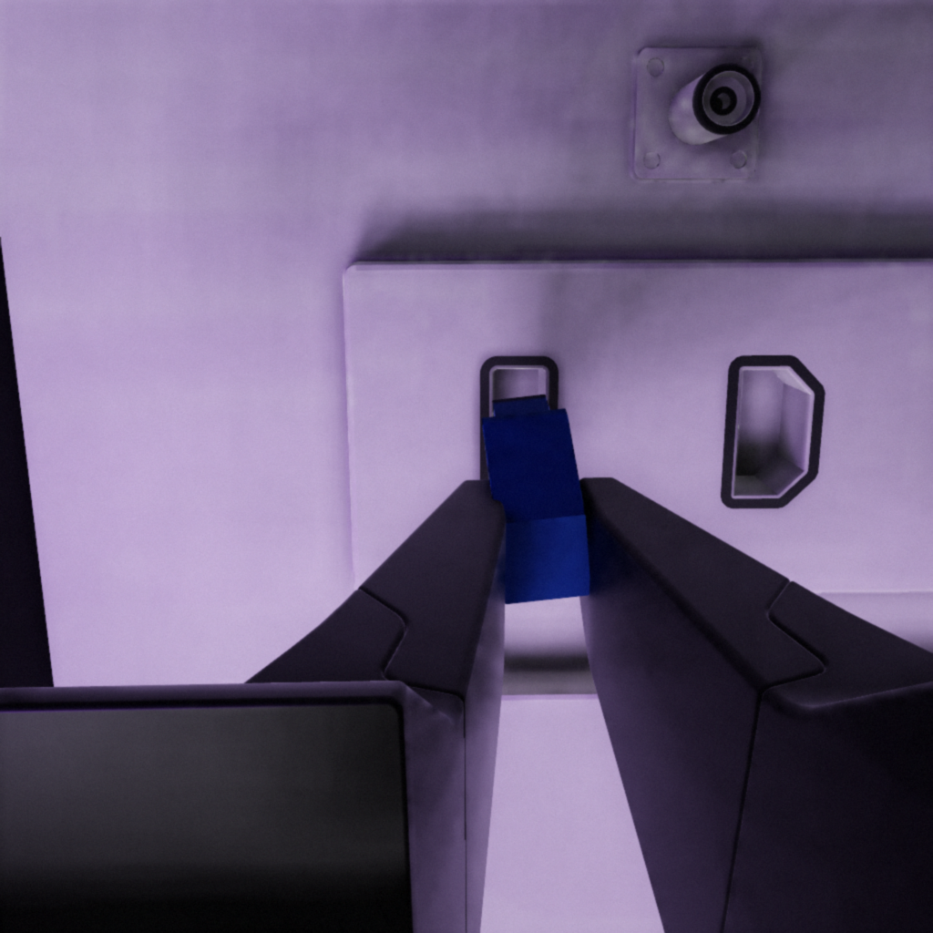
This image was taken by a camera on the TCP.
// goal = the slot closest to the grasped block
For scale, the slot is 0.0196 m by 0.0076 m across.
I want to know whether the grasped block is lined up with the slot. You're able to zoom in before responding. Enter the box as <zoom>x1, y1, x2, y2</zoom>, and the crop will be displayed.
<zoom>370, 280, 720, 630</zoom>
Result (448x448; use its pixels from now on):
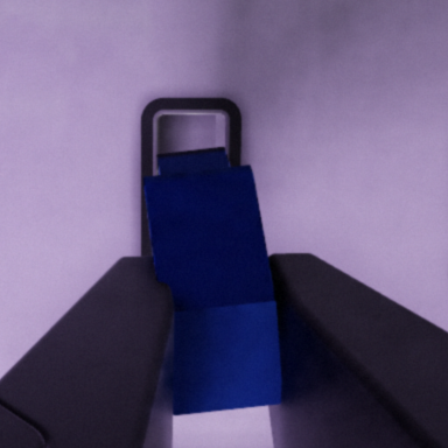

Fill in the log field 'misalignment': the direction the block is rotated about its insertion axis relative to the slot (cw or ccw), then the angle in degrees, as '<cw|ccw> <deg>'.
ccw 6.6

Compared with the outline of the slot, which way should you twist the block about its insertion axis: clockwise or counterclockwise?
Twist it clockwise.

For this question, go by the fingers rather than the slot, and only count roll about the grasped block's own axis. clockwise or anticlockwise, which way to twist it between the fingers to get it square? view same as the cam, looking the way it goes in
clockwise

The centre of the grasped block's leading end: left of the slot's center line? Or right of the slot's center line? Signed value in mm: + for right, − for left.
0

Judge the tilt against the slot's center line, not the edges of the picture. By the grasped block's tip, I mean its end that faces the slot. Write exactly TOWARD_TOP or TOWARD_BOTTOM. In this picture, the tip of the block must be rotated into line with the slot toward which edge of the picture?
TOWARD_BOTTOM

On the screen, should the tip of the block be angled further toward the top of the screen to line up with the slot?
No

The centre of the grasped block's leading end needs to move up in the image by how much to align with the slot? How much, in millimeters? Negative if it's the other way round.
0

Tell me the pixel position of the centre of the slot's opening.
(190,200)

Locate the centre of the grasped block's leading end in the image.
(198,235)

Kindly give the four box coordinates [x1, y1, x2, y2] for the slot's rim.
[156, 113, 225, 283]

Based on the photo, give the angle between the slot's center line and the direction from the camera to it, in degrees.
12.6

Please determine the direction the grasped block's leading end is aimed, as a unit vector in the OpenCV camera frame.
[-0.02, -0.40, 0.92]

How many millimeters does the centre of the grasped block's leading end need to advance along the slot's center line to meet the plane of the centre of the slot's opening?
Hard to tell from nearly end-on: about 11 to 26 mm. A side view would help.

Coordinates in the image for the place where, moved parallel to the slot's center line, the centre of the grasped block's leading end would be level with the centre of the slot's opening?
(188,203)

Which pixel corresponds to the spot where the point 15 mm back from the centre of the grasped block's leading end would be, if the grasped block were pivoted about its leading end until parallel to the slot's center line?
(211,275)
